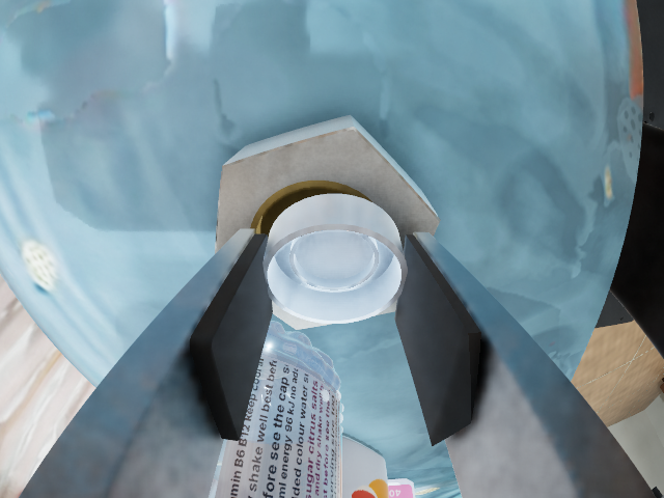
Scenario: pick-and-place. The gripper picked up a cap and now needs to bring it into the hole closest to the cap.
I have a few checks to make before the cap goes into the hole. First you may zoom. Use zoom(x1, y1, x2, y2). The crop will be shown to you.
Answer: zoom(190, 70, 470, 350)
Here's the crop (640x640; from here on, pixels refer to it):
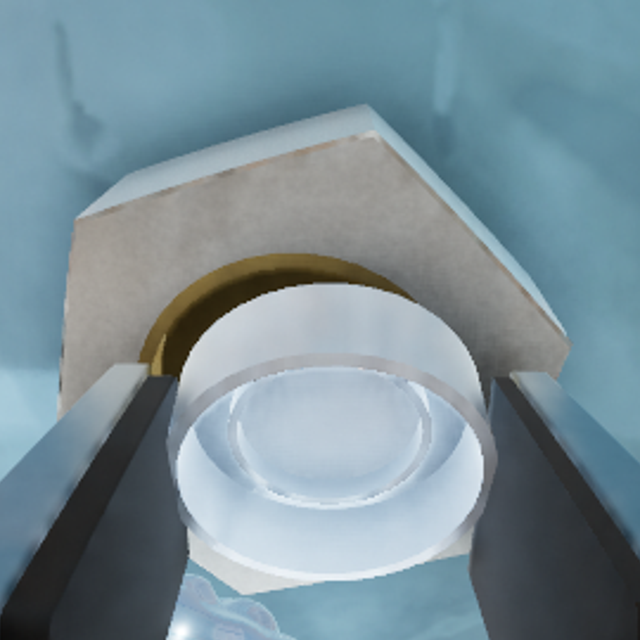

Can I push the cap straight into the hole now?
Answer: No. Swing the cap's rear end 10° toward the viewer, pivoting on its leading end. Move the cap 4.0 mm to the left and 3.8 mm away from the viewer. Then slide it straight in.

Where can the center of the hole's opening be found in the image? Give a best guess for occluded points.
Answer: (295, 409)

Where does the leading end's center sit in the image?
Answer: (329, 407)

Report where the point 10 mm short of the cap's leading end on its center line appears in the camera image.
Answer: (330, 471)

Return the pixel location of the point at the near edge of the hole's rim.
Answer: (302, 268)

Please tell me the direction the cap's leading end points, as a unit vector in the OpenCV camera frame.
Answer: [0.00, -0.67, 0.74]

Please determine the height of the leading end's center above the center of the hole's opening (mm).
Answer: 5.2 mm

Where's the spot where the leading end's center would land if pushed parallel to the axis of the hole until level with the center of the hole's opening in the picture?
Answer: (330, 384)

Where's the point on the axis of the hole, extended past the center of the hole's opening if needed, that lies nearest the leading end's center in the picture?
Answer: (293, 432)

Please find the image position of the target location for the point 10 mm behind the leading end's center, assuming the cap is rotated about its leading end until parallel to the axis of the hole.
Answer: (328, 458)
